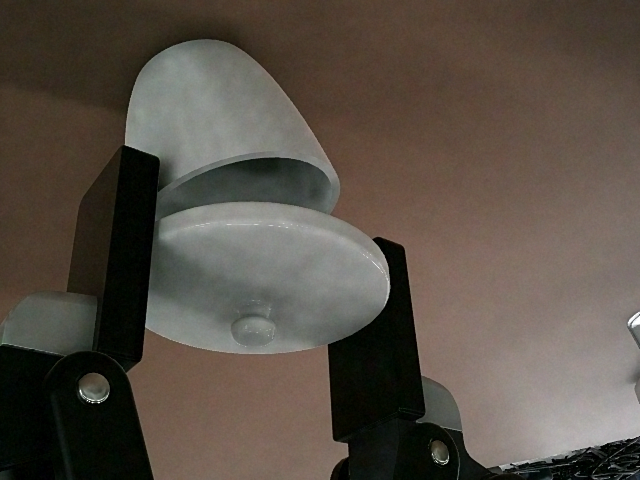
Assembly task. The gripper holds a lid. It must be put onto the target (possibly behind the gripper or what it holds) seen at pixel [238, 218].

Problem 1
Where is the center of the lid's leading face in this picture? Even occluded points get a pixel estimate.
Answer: (254, 277)
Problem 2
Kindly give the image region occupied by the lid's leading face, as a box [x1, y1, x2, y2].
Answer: [118, 198, 387, 336]
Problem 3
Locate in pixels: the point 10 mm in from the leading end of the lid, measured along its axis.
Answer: (253, 324)
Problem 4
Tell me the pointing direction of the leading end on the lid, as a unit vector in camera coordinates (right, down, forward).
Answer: [-0.02, -0.84, 0.54]
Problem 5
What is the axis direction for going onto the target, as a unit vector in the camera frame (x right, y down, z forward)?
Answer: [-0.32, -0.84, 0.44]
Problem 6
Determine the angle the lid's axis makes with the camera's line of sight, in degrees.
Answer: 59.9
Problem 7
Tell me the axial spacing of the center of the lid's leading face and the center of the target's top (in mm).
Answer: 14
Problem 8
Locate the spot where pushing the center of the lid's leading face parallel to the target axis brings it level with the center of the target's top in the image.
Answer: (235, 218)
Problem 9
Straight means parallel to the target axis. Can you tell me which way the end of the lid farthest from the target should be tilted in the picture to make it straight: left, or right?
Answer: Right
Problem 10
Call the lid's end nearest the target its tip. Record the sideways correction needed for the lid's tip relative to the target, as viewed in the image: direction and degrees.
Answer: Left, 16.8°
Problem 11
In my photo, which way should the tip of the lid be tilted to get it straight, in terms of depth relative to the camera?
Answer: Toward the camera
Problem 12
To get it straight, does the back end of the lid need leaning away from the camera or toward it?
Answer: Away from the camera
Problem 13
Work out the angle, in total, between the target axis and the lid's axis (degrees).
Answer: 18.0
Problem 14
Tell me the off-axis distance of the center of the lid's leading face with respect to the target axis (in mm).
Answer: 1
